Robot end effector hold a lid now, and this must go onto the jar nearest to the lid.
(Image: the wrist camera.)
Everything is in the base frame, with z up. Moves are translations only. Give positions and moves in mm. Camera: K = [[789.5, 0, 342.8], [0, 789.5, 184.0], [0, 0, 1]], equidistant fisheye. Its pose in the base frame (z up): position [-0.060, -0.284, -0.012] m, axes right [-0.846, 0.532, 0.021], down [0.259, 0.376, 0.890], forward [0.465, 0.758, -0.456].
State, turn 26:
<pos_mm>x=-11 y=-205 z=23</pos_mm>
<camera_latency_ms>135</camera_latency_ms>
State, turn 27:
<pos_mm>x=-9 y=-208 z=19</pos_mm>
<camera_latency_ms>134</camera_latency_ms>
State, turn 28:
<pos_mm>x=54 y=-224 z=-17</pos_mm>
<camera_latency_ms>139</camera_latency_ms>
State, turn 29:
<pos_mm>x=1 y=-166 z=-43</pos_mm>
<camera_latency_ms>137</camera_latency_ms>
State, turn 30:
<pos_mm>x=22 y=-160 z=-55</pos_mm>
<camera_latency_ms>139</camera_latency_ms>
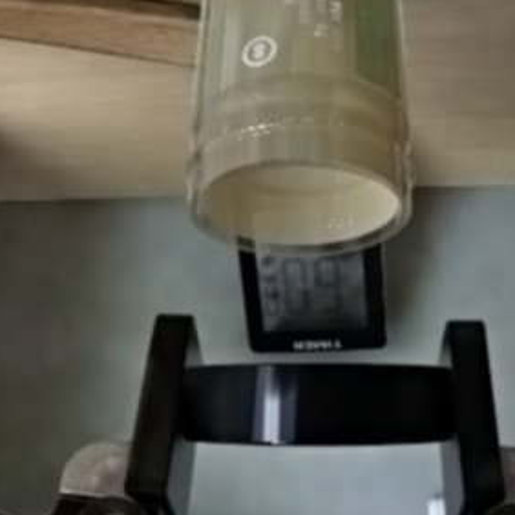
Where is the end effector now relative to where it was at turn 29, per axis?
x=21 y=6 z=-12
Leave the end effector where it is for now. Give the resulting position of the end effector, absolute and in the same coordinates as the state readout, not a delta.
x=22 y=-160 z=-55
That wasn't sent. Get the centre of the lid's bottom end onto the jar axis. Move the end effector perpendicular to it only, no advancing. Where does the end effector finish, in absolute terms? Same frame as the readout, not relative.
x=26 y=-161 z=-55
